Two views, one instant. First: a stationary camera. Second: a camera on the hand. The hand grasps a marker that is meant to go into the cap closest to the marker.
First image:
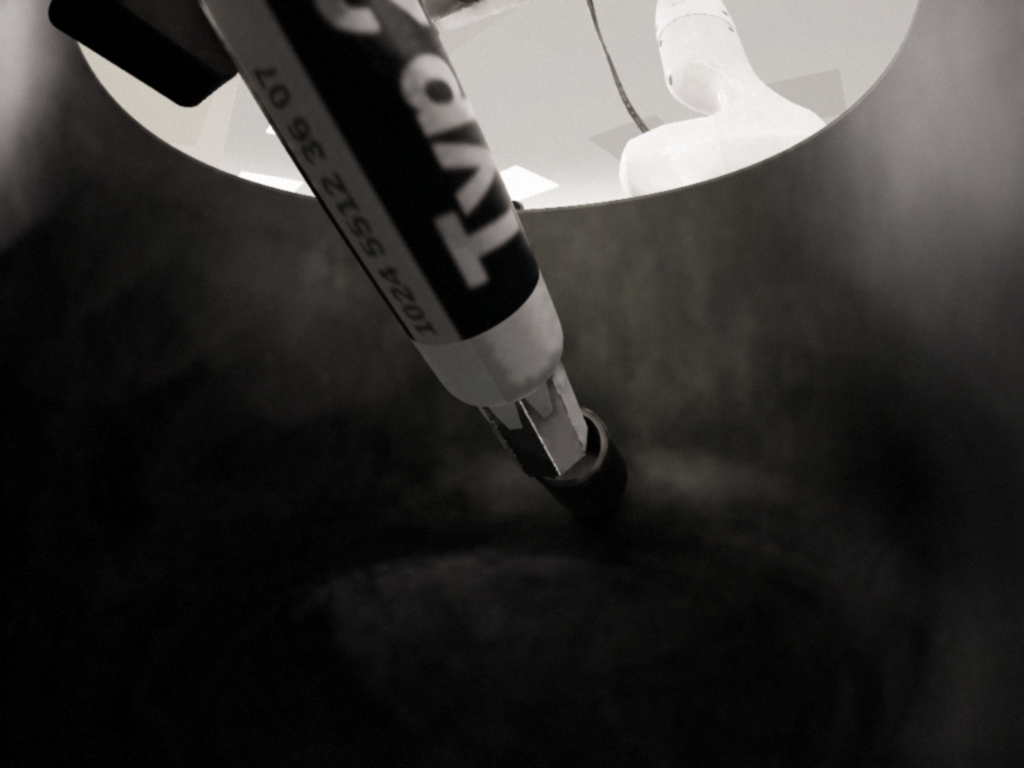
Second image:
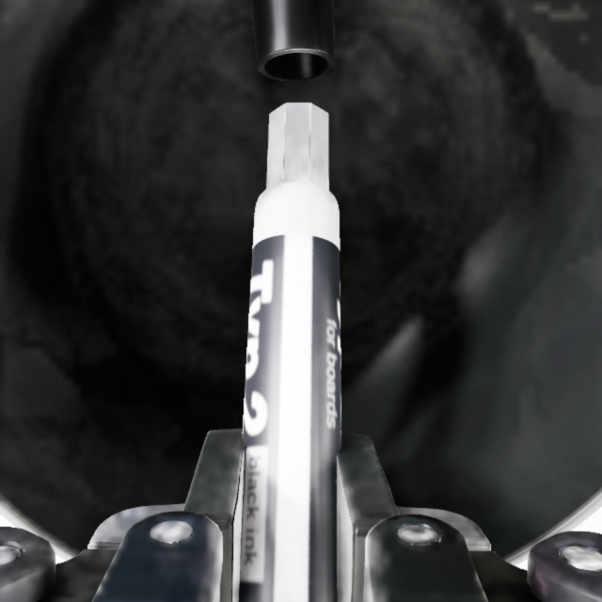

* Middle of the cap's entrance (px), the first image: (565, 445)
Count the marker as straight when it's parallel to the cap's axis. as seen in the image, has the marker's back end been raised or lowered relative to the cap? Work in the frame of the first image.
it's been raised.
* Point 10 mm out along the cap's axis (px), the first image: (551, 426)
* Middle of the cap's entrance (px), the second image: (296, 66)
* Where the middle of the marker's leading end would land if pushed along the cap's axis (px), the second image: (296, 72)
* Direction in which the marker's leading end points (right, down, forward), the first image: [0.36, 0.65, 0.67]
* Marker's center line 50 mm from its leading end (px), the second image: (294, 349)
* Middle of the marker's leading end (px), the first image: (549, 443)
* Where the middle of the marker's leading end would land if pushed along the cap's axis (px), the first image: (564, 461)
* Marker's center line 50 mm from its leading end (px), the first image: (387, 140)
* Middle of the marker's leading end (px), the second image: (299, 120)
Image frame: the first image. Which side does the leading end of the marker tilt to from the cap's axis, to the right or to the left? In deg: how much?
Right, 2 deg
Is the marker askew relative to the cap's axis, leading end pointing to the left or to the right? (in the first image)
Right
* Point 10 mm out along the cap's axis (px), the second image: (299, 113)
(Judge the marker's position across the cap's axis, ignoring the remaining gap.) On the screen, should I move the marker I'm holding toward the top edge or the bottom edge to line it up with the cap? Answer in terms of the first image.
top
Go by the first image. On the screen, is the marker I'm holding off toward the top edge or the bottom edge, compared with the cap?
bottom
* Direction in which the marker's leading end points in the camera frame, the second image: [0.02, -0.94, 0.34]
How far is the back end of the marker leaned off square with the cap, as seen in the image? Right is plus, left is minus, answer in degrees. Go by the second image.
-4°
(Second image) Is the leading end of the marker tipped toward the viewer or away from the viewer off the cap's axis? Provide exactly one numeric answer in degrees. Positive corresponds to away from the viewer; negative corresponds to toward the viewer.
16
